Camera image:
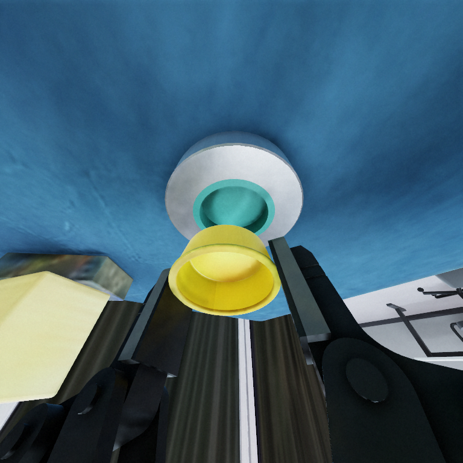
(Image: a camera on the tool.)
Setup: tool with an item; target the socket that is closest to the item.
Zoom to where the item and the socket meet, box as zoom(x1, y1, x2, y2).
zoom(130, 150, 330, 350)
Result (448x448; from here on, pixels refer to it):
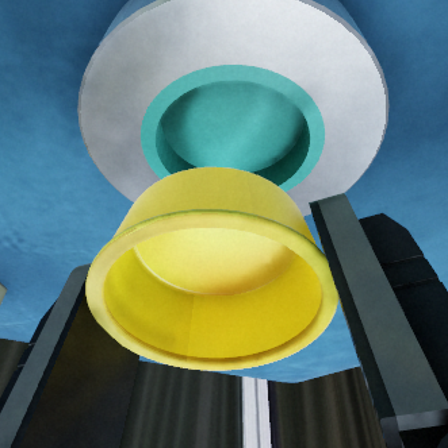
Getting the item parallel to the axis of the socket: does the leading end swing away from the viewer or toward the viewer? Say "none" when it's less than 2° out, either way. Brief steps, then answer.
Leading end at (216, 239)
10 mm back along its center line: (214, 272)
If it were straight, that would be at (214, 278)
The difference has a component of 4.9 px toward the viewer
At about 2.18 px/mm, that's 4.9 / 2.18 = 2.2 mm
Its back end leans asin(2.2 / 10) = 13° that way, so its leading end points away from the viewer
Final answer: toward
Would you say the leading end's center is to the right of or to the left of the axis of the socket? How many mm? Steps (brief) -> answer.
Leading end at (216, 239), socket at (232, 149)
Gap along the axis ≈ 32.1 mm
Pushed straight in, it lands at (219, 148)
Its miss has a component of 13.5 px to the left
Scale that way ≈ 3.32 px/mm
Offset = 13.5 / 3.32 = 4.1 mm
Final answer: left, 4.1 mm
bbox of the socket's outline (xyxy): [155, 80, 309, 197]
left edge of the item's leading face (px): (127, 237)
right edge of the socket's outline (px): (308, 150)
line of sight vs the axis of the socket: 42°
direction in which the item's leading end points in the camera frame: [0.00, -0.57, 0.82]
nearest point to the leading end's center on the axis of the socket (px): (233, 239)
